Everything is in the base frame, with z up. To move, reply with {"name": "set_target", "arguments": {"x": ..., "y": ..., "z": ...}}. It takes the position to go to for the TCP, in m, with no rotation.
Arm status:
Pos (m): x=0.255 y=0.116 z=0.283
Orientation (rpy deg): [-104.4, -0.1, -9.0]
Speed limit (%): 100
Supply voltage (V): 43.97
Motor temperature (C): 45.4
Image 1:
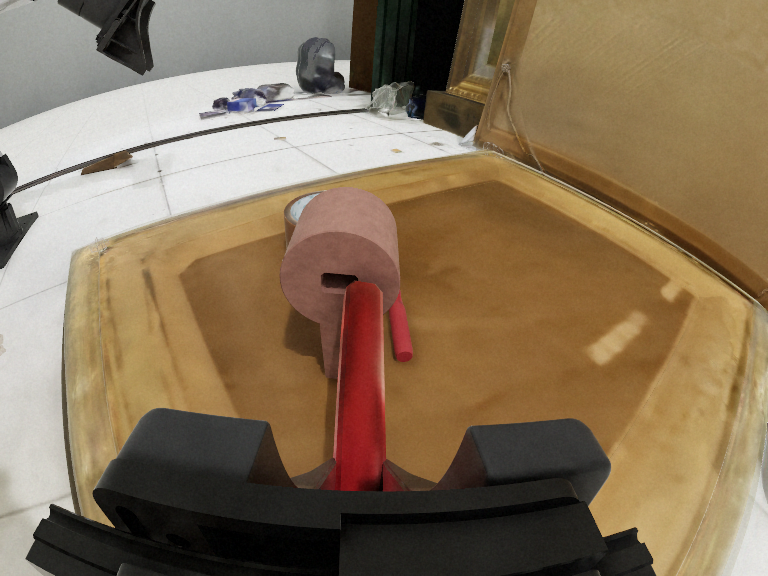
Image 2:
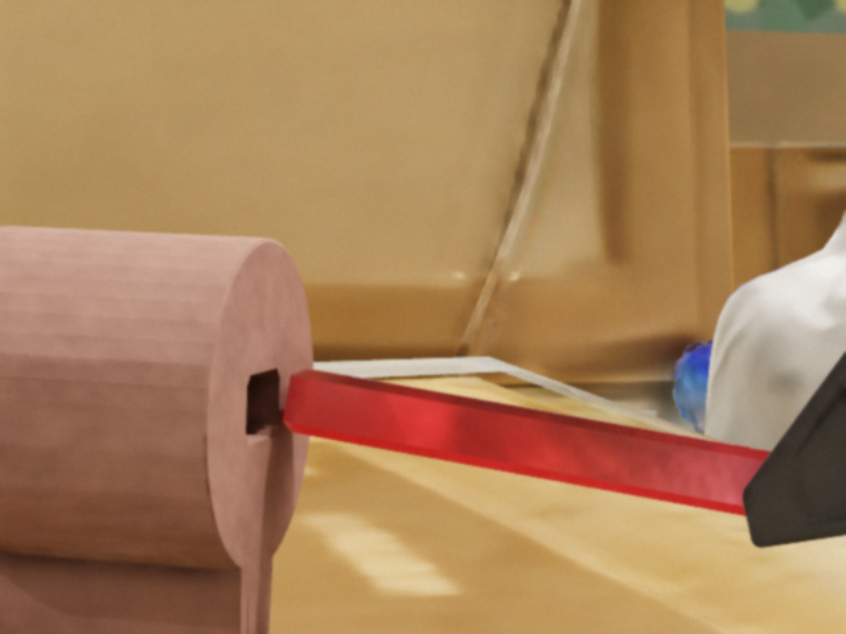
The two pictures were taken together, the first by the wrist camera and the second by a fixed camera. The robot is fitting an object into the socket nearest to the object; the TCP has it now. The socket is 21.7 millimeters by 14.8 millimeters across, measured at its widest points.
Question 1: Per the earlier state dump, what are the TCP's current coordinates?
x=0.255 y=0.116 z=0.283
